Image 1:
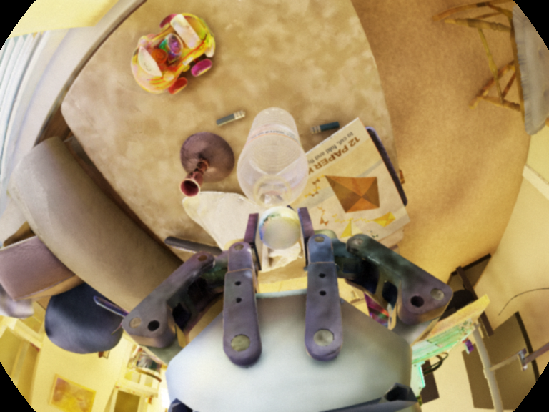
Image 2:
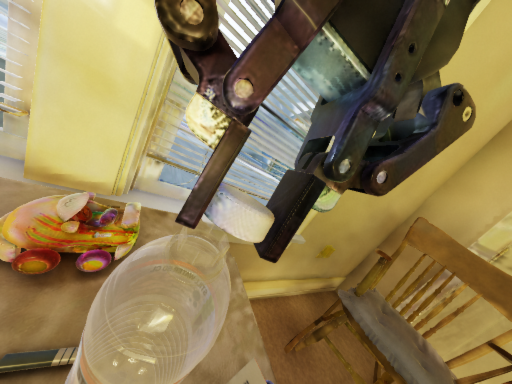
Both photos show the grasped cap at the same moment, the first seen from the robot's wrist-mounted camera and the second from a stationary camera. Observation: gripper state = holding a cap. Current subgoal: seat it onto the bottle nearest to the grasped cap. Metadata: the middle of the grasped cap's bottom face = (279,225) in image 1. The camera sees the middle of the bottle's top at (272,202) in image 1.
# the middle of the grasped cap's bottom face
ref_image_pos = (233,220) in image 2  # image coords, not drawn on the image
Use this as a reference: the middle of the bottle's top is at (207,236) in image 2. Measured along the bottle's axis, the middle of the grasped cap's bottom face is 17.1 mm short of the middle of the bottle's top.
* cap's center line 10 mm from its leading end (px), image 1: (280,233)
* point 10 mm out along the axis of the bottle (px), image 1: (272,211)
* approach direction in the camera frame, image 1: [0.01, -0.61, 0.79]
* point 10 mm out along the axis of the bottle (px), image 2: (217,220)
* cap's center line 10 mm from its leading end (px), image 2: (245,200)
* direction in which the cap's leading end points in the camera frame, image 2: [-0.51, 0.86, 0.08]
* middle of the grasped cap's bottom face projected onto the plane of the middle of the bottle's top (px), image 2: (214,249)
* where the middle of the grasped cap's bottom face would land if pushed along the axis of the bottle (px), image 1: (279,209)
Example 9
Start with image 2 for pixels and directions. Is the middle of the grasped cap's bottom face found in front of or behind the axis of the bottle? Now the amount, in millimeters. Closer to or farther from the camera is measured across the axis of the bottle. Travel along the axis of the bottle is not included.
in front, 5.8 mm
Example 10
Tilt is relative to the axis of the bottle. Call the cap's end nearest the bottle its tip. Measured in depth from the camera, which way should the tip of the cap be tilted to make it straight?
Away from the camera
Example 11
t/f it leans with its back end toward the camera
false
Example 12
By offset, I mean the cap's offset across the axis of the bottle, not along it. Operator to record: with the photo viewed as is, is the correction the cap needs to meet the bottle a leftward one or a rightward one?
Leftward
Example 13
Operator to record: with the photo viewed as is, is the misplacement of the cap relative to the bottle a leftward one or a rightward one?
Rightward
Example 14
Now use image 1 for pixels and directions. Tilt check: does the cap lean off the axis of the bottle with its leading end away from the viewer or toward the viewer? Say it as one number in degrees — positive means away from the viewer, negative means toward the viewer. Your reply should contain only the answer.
11
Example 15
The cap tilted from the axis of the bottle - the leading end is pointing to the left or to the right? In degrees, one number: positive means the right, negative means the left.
-1
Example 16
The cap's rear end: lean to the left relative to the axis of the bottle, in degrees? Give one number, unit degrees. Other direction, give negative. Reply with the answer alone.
-1
